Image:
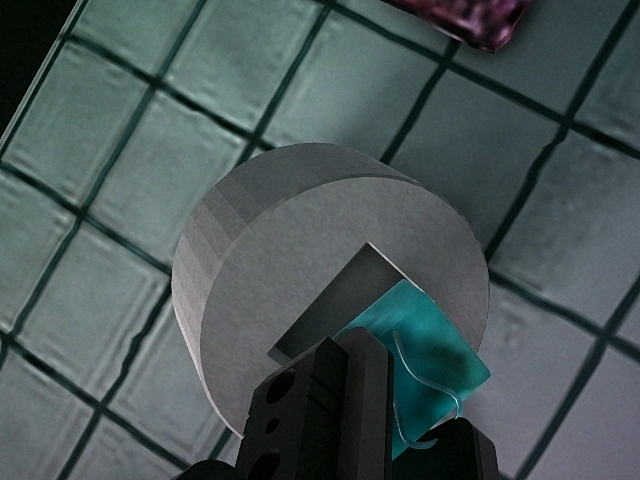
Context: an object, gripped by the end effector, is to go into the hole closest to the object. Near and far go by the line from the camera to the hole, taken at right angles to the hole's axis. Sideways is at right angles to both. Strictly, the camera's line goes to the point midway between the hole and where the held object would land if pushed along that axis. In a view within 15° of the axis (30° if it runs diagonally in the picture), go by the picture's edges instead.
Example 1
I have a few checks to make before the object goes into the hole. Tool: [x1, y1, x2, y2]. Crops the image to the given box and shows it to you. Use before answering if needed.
[140, 120, 480, 460]
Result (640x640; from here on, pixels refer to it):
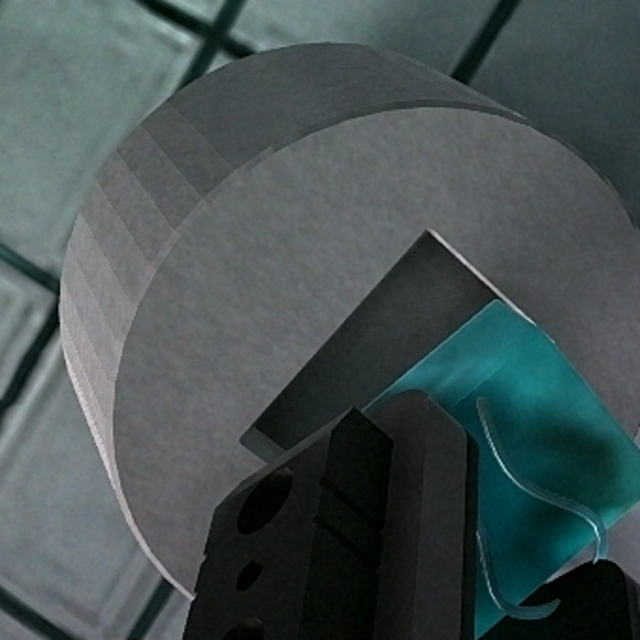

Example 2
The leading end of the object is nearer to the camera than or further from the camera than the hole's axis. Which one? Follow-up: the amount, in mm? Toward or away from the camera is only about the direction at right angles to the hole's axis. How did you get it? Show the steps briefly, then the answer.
Leading end at (444, 442), hole at (402, 391)
Gap along the axis ≈ 9.5 mm
Pushed straight in, it lands at (411, 404)
Its miss has a component of 15.9 px further from the camera
Scale that way ≈ 7.25 px/mm
Offset = 15.9 / 7.25 = 2.2 mm
Final answer: Further, 2.2 mm

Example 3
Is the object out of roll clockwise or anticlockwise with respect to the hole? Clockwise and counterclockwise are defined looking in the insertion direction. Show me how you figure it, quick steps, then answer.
Across its leading end, its midline runs from (345, 525) to (542, 359)
Matched to the hole, that would run from (360, 539) to (529, 345)
So it's rolled about 10° clockwise
Final answer: Clockwise

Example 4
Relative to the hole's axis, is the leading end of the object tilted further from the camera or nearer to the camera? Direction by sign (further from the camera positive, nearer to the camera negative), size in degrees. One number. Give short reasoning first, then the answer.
Leading end at (444, 442)
20 mm back along its center line: (508, 513)
If it were straight, that would be at (529, 537)
The difference has a component of 28.8 px nearer to the camera
At about 8.12 px/mm, that's 28.8 / 8.12 = 3.5 mm
Its tail end leans asin(3.5 / 20) = 10° that way, so its leading end points further from the camera
Final answer: 10

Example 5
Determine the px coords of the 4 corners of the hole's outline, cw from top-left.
(429, 226), (557, 344), (377, 544), (236, 441)

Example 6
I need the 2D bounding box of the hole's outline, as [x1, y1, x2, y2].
[236, 226, 557, 544]

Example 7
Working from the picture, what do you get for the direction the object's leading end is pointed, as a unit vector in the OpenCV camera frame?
[-0.23, -0.19, 0.95]

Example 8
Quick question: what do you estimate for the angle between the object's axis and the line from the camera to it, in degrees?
27 deg
